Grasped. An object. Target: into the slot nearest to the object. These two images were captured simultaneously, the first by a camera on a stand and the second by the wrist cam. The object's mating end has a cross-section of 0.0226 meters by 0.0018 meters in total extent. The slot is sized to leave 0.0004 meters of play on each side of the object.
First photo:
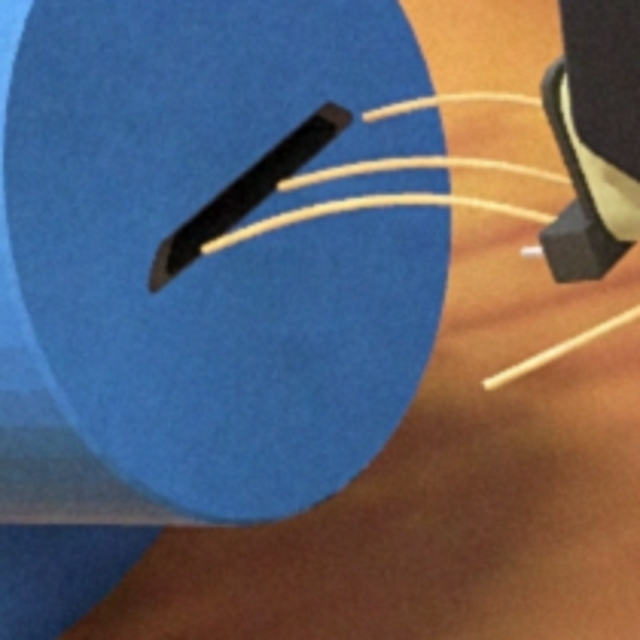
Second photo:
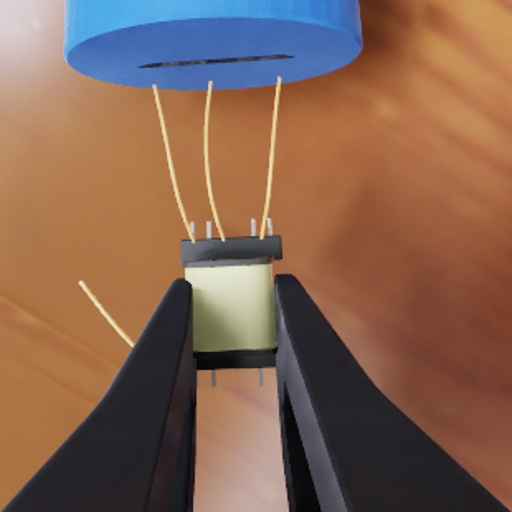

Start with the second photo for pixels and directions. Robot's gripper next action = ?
It's lined up and straight, so push it straight in.

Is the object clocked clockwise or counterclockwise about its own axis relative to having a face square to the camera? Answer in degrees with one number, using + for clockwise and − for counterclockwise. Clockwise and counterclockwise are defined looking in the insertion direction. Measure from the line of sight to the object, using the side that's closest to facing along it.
-6

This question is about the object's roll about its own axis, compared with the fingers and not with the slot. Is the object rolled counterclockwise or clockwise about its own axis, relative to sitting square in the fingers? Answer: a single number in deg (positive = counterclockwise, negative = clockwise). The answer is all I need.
6
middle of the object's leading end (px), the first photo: (287, 179)
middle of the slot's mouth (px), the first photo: (252, 188)
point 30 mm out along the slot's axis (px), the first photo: (574, 153)
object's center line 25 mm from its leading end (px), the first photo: (555, 141)
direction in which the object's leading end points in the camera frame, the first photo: [-0.78, 0.10, 0.62]
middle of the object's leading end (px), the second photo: (216, 80)
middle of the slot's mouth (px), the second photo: (214, 61)
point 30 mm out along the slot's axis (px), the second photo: (220, 239)
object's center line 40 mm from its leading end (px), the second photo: (225, 330)
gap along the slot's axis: 3.6 mm
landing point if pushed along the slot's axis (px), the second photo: (215, 60)
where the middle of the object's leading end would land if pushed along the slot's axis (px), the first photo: (252, 183)
